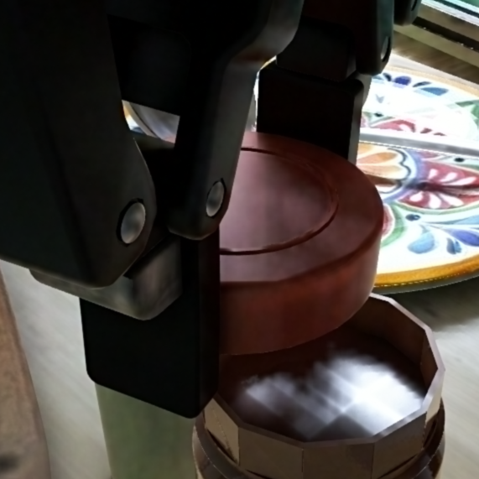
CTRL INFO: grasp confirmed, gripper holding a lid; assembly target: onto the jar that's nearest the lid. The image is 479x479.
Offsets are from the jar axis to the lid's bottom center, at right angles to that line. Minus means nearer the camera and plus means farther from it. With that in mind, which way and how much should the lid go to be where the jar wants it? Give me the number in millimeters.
-8.3 mm
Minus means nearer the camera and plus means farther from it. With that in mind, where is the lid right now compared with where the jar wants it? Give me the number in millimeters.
+8.3 mm
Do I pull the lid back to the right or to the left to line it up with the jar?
right
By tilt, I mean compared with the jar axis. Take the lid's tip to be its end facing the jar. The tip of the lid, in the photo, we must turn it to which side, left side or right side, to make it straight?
right
